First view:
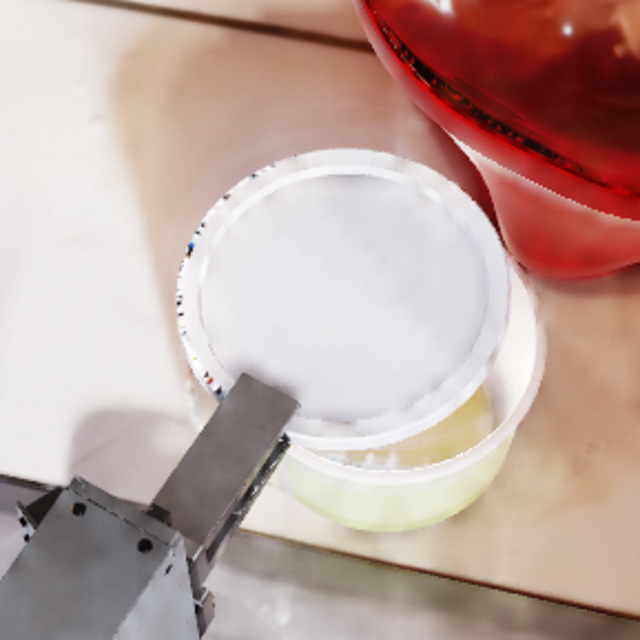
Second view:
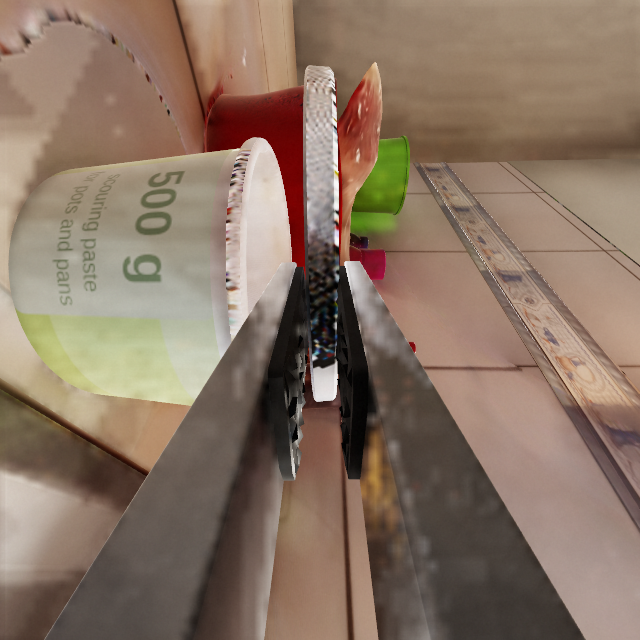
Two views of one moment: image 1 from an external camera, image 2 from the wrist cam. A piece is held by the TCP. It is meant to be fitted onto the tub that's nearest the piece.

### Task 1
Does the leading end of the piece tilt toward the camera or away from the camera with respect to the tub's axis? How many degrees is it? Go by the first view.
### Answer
toward, 1°
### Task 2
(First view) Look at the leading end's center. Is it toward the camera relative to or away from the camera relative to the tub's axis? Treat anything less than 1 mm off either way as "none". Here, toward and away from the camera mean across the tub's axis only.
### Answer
away
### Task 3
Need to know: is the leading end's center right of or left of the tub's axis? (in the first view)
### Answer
left
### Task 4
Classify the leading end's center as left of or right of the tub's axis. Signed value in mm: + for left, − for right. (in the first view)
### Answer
15
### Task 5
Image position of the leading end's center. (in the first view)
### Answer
x=342, y=299
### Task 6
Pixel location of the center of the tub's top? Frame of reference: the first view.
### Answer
x=383, y=336
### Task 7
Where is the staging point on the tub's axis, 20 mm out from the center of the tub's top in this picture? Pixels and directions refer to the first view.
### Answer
x=383, y=312
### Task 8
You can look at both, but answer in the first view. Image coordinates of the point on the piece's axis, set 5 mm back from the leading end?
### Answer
x=342, y=293
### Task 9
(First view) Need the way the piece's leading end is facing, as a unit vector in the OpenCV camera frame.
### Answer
[0.13, 0.49, 0.86]
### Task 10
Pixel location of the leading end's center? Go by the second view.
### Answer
x=314, y=255
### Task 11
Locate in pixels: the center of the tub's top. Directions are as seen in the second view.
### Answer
x=279, y=288
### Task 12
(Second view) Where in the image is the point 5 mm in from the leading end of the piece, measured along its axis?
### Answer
x=325, y=255
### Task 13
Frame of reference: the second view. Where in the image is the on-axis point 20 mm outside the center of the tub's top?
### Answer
x=321, y=288
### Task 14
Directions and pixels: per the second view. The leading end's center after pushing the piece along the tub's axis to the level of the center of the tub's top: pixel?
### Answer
x=276, y=255
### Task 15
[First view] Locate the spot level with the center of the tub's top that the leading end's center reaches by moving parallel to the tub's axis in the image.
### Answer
x=343, y=320
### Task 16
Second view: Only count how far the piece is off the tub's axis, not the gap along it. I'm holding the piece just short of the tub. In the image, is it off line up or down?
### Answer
up
